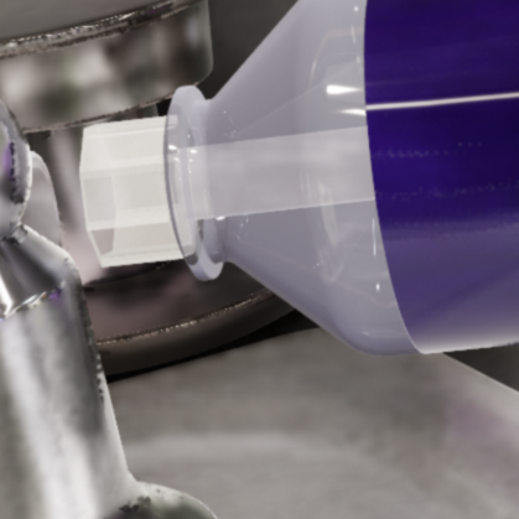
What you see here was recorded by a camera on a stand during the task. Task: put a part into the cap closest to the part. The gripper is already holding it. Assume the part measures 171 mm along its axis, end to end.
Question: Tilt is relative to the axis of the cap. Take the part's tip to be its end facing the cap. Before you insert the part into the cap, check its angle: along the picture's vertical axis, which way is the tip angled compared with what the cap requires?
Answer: Down
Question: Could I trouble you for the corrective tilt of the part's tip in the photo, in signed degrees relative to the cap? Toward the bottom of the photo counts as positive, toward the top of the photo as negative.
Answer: -3°
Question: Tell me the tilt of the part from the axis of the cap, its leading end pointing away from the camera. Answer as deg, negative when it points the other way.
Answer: 1
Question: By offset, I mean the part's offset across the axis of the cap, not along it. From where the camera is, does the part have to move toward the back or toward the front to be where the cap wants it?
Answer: front
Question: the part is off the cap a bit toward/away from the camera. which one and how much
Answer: away, 8.6 mm
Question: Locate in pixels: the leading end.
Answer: [99, 195]
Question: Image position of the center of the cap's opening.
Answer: [40, 248]
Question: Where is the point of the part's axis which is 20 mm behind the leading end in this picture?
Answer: [257, 177]
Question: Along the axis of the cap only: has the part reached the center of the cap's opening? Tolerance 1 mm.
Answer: No
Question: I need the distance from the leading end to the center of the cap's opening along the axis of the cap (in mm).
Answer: 5.9
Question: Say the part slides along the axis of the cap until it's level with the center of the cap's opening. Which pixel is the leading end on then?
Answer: [53, 198]
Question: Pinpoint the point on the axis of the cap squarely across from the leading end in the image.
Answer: [86, 245]
